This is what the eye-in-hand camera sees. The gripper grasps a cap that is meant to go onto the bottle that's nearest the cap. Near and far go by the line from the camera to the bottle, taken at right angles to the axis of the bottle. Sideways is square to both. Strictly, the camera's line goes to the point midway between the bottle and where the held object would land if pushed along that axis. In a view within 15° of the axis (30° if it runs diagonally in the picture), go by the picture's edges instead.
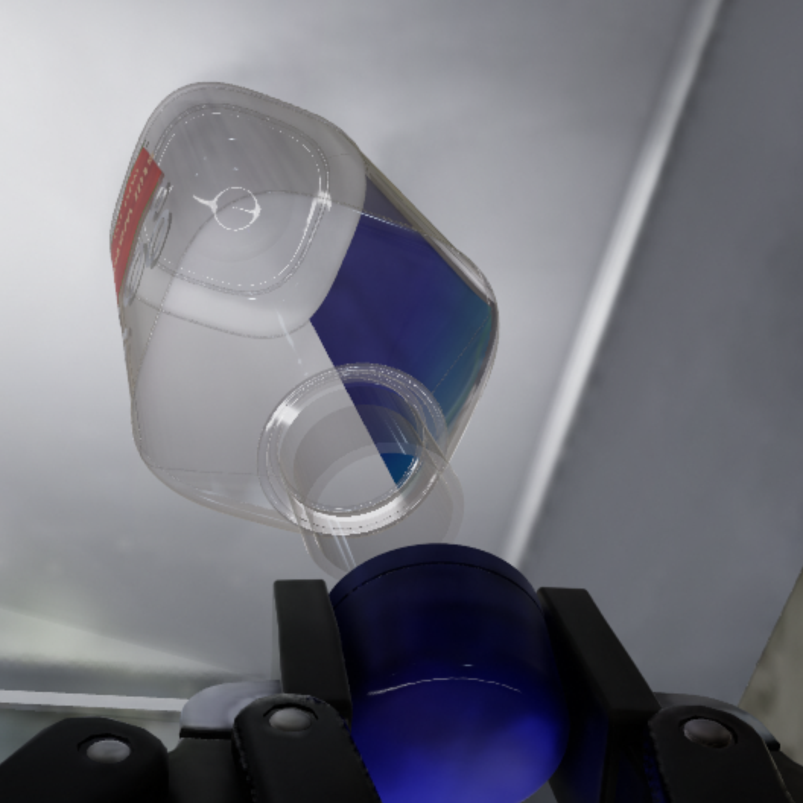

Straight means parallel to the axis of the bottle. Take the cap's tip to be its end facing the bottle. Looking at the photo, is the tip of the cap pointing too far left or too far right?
It's pointing too far right.
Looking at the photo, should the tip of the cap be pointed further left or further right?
It should be pointed further left.
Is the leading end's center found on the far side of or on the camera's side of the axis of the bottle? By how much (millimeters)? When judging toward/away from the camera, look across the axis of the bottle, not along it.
Far side, 6 mm
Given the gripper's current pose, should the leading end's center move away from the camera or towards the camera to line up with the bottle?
Towards
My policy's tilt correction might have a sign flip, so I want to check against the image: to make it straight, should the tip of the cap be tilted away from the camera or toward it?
The tip should be tilted away from the camera.
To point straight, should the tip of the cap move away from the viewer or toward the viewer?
away
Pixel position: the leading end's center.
(428, 629)
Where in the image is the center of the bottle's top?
(383, 516)
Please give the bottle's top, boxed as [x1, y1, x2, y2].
[300, 441, 464, 587]
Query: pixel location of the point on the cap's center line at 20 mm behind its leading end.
(446, 741)
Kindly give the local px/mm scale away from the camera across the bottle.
5.6
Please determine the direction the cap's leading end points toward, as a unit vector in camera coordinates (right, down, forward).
[0.00, -0.55, 0.83]
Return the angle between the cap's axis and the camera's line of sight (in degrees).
44 deg
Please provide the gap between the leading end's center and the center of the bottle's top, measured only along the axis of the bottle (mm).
21 mm
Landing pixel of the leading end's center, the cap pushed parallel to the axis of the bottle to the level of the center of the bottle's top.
(391, 551)
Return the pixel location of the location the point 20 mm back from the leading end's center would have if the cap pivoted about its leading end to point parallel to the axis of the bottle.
(472, 724)
